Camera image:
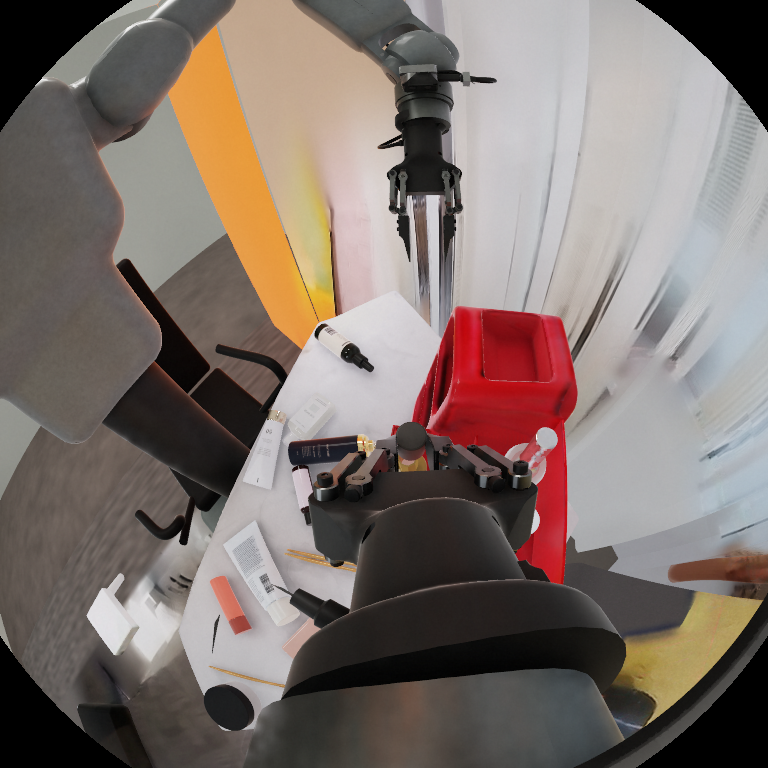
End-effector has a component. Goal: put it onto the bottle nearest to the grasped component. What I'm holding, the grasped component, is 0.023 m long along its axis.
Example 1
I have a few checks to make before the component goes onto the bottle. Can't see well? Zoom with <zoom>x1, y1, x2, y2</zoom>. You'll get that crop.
<zoom>360, 420, 460, 520</zoom>
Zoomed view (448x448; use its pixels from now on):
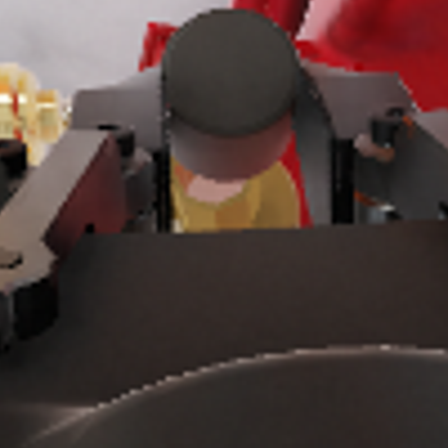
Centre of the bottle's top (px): [212, 168]
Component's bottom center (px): [227, 122]
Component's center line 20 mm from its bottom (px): [230, 76]
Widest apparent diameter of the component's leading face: 132 px
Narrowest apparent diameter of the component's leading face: 122 px
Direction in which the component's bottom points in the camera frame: [0.05, 0.53, 0.84]
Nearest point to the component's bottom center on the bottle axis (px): [200, 96]
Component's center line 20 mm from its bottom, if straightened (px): [220, 74]
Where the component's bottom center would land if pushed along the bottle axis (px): [236, 191]

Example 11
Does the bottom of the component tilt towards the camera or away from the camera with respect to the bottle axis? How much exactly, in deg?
Away, 2°

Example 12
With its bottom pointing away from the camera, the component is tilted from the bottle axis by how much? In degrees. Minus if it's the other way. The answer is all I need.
2

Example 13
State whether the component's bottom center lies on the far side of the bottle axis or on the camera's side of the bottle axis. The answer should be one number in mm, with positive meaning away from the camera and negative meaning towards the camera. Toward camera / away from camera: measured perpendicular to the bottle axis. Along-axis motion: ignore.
-5

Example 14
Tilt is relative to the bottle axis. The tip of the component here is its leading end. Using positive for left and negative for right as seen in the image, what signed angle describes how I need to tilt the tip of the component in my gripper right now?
-4°

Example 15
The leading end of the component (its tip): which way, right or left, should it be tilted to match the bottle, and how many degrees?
Right, 4°
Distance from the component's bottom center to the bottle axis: 7 mm
